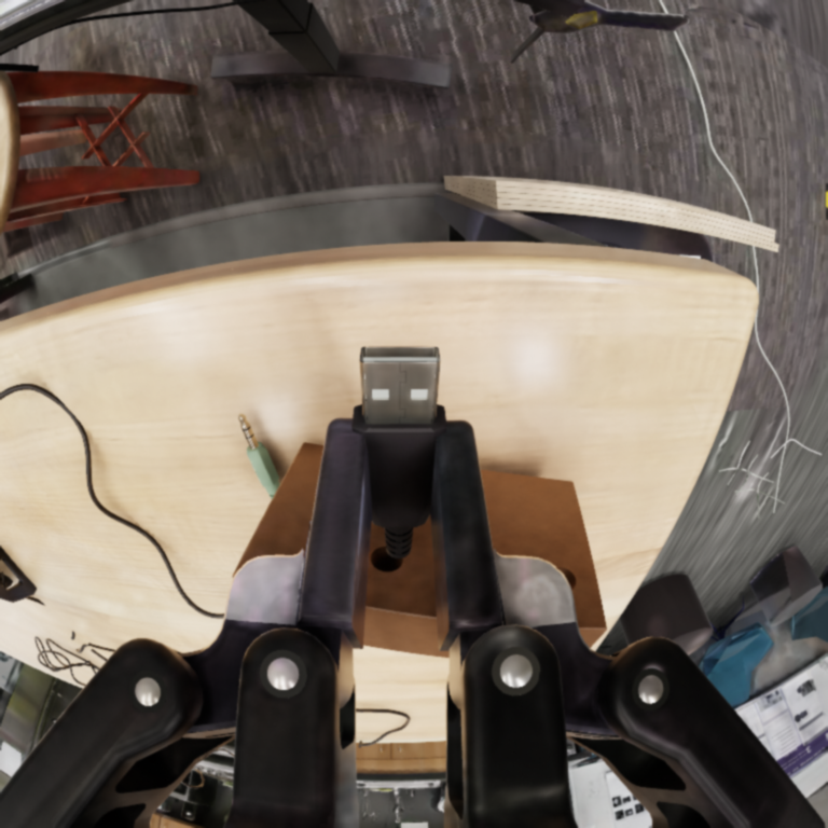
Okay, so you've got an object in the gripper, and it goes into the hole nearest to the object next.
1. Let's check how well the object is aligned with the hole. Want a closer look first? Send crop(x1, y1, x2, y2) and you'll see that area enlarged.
crop(300, 410, 500, 610)
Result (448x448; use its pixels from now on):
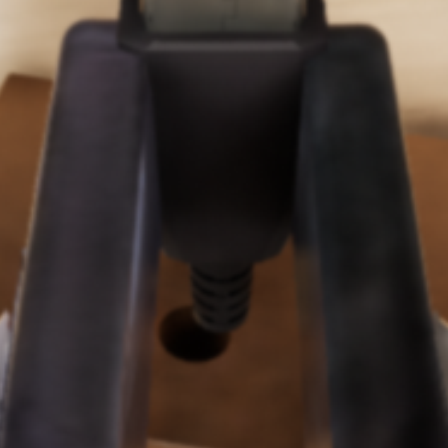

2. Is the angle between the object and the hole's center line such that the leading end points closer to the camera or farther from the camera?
Farther

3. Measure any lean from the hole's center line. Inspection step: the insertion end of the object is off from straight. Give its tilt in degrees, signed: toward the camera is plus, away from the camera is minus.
-9°

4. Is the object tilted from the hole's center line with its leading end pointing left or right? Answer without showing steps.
Right

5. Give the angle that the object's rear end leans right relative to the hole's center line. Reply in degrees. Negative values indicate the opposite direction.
-3

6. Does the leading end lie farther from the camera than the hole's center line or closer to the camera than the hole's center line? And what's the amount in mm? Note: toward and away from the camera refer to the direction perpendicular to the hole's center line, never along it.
6 mm closer

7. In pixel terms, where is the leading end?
(221, 310)

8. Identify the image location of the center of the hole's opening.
(194, 333)

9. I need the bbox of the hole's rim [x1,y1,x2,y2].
[158, 305, 230, 362]

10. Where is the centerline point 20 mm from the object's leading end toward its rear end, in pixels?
(221, 206)

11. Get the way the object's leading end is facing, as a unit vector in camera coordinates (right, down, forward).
[-0.03, 0.75, 0.66]

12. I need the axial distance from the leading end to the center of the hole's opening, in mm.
13

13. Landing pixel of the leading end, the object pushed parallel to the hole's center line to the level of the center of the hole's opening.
(213, 372)

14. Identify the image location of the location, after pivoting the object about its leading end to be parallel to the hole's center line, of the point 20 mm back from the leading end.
(235, 184)
